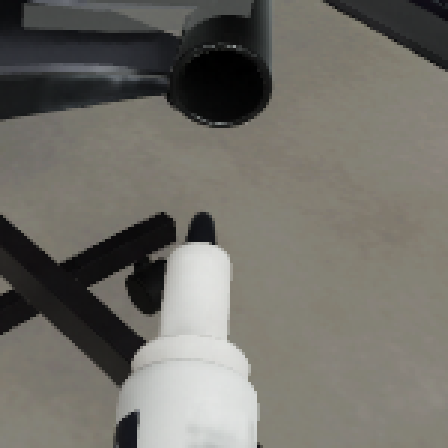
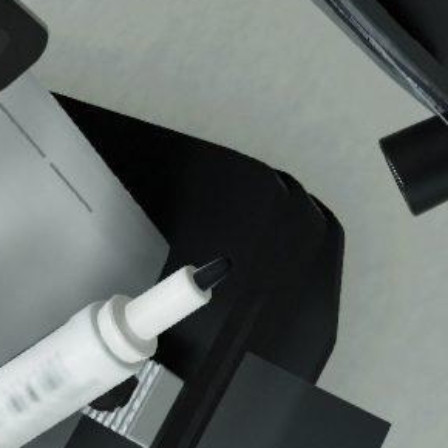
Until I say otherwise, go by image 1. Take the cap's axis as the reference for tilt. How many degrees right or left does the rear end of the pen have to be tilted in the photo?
2° left.
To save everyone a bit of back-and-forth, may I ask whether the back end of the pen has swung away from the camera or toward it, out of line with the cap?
Away
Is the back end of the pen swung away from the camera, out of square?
Yes
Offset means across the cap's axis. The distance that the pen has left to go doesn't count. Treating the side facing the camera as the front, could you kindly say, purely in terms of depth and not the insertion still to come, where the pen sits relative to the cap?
Behind it
